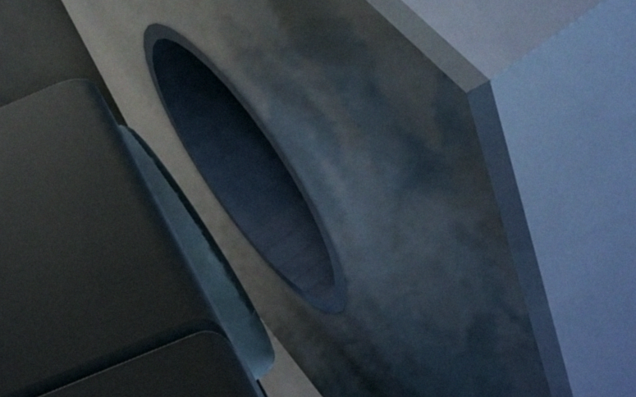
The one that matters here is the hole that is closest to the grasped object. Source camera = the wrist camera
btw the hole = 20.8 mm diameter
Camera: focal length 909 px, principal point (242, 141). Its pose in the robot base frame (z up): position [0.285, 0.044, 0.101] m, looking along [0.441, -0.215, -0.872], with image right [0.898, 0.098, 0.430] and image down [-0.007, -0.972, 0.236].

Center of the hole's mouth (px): (238, 171)
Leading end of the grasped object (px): (201, 241)
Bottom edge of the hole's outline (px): (324, 299)
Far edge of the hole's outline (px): (214, 190)
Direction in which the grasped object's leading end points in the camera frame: [0.83, -0.52, 0.18]
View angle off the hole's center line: 77°
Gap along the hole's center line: 0.005 m

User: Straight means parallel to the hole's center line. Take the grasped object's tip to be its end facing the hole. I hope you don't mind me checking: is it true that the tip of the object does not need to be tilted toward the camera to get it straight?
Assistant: Yes

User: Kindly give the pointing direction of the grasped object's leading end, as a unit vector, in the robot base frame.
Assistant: [0.83, 0.55, 0.08]

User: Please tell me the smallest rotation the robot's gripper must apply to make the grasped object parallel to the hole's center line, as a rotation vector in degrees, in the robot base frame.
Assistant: [-2, 4, -1]

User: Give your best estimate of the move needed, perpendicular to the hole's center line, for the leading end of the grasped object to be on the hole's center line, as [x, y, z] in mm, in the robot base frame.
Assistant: [-1.2, 1.8, -1.1]
